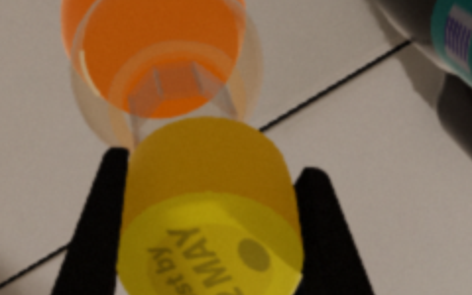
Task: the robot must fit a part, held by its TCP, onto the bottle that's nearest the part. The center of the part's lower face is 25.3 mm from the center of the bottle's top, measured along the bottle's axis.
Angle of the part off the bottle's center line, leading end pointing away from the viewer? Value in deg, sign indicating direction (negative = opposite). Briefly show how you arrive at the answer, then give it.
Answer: Leading end at (206, 183)
10 mm back along its center line: (208, 227)
If it were straight, that would be at (216, 218)
The difference has a component of 6.2 px away from the viewer
At about 5.46 px/mm, that's 6.2 / 5.46 = 1.1 mm
Its tail end leans asin(1.1 / 10) = 6° that way, so its leading end points toward the viewer
Final answer: -6

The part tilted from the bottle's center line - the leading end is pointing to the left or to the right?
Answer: Right

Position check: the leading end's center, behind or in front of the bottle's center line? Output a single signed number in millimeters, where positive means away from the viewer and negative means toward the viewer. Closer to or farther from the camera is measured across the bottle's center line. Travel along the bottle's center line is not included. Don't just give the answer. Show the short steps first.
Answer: Leading end at (206, 183), bottle at (186, 140)
Gap along the axis ≈ 25.3 mm
Pushed straight on, it lands at (186, 115)
Its miss has a component of 23.9 px toward the viewer
Scale that way ≈ 4.42 px/mm
Offset = 23.9 / 4.42 = 5.4 mm
Final answer: -5.4
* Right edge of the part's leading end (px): (289, 169)
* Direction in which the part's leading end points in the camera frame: [0.04, -0.45, 0.89]
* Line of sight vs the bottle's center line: 30°
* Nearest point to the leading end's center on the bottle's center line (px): (207, 212)
